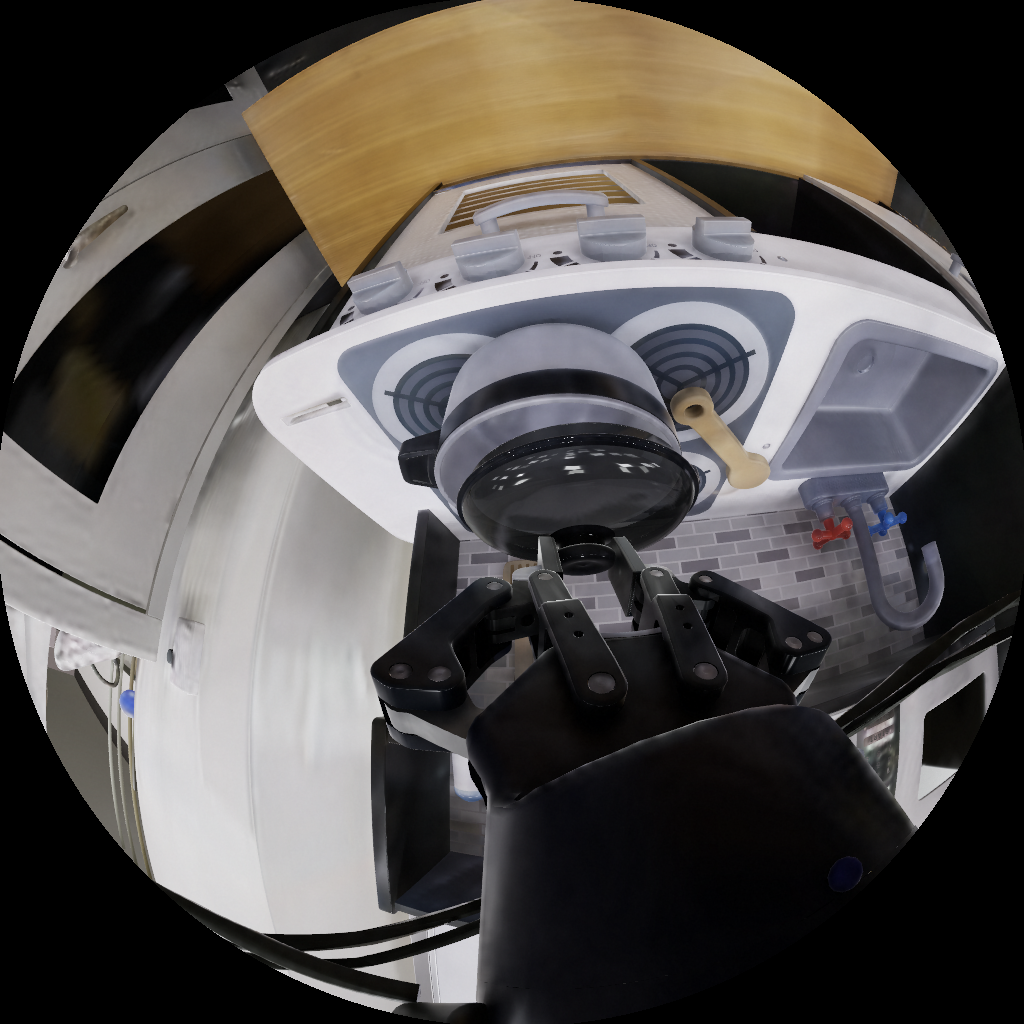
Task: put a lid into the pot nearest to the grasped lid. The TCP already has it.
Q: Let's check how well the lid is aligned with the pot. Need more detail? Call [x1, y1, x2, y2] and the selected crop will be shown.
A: [330, 230, 810, 710]
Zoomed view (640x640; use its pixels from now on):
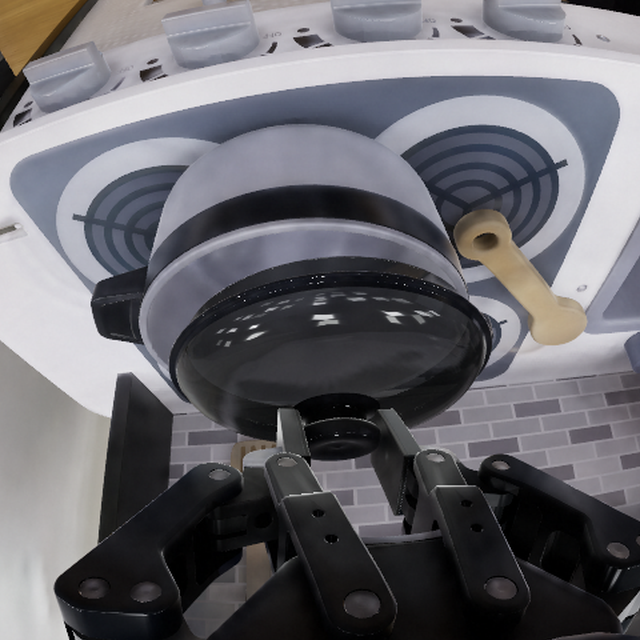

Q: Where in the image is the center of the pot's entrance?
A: [306, 341]

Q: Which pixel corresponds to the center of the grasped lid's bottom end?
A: [330, 351]

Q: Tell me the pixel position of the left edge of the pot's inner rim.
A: [155, 353]

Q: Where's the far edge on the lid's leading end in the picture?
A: [331, 407]

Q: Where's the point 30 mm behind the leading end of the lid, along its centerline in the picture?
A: [336, 425]

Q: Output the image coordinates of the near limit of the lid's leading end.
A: [326, 256]

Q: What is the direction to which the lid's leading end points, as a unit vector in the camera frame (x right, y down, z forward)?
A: [0.01, -0.89, 0.45]

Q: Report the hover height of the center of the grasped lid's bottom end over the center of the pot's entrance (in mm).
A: 2.6 mm

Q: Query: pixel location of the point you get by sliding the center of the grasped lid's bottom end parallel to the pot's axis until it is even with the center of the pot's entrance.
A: [329, 345]

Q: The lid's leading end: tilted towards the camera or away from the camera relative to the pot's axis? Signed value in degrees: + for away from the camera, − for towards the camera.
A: 0

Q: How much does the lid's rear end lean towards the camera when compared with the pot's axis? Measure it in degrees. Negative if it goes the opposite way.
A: 0

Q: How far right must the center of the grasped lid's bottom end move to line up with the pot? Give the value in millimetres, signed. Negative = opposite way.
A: -8.8

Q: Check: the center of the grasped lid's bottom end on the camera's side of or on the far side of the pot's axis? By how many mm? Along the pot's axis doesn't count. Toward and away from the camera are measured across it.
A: far side, 4.4 mm

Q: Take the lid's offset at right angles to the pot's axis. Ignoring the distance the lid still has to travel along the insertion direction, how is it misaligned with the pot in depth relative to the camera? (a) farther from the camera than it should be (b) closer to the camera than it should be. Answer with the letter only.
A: a
